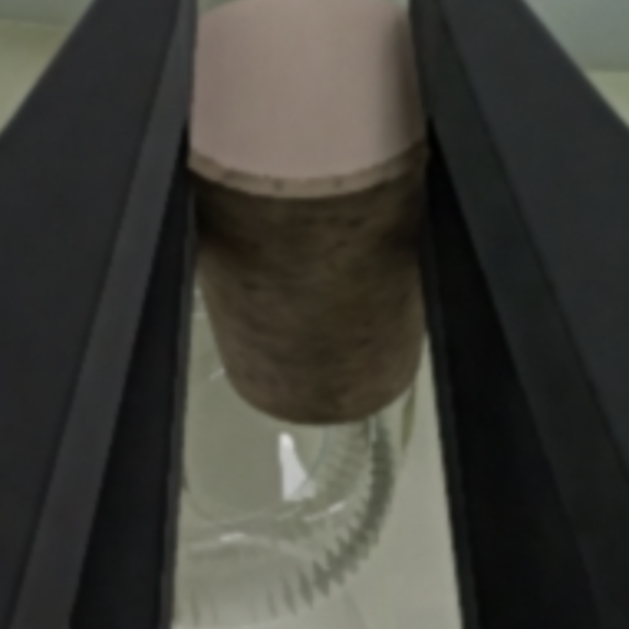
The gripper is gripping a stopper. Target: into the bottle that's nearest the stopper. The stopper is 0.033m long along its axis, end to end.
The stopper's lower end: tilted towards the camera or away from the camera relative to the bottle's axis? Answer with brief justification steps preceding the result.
If it were straight, the stopper would be seen about 33° from end-on
It's seen about 38° from end-on
Its upper end leans 38 - 33 = 5° away from the camera, so its lower end points towards the camera
Answer: Towards
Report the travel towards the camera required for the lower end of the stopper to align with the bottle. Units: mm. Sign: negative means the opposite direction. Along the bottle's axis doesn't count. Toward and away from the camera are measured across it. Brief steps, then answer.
Lower end at [322, 355], bottle at [201, 410]
Gap along the axis ≈ 1.4 mm
Pushed straight in, it lands at [322, 364]
Its miss has a component of 36.4 px away from the camera
Scale that way ≈ 9.45 px/mm
Offset = 36.4 / 9.45 = 3.9 mm
Answer: 3.9
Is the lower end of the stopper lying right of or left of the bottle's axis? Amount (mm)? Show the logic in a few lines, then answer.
Lower end at [322, 355], bottle at [201, 410]
Gap along the axis ≈ 1.4 mm
Pushed straight in, it lands at [322, 364]
Its miss has a component of 125.5 px right
Scale that way ≈ 12.02 px/mm
Offset = 125.5 / 12.02 = 10.4 mm
Answer: Right, 10.4 mm
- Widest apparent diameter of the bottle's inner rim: 267 px
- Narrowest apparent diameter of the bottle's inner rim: 210 px
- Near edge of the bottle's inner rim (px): [209, 521]
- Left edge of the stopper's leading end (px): [221, 364]
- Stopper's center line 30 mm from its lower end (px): [306, 110]
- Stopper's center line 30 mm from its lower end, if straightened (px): [311, 131]
